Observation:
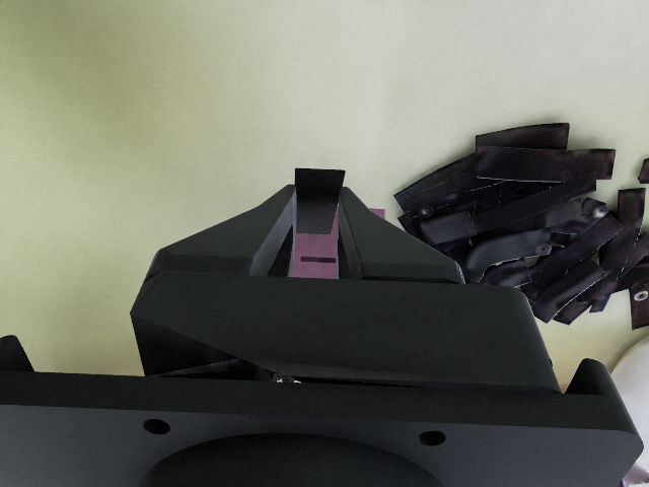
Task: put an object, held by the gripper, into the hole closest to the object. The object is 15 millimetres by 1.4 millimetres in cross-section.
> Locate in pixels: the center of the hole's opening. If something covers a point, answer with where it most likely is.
(318, 259)

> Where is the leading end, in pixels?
(312, 232)

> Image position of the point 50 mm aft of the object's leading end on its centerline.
(318, 181)

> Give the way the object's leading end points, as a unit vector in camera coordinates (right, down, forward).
[-0.06, 0.30, 0.95]

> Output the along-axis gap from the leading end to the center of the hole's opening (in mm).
30.2 mm

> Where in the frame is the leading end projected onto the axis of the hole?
(321, 229)

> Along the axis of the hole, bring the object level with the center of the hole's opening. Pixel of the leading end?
(309, 262)

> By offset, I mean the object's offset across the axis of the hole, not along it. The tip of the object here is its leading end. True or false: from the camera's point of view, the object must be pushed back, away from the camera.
True

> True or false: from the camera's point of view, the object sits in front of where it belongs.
True

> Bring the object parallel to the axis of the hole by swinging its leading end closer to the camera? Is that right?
yes

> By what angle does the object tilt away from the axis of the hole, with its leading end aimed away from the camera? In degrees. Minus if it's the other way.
+8

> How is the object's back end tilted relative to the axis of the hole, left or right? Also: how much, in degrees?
right, 1°

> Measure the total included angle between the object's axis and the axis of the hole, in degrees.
8°
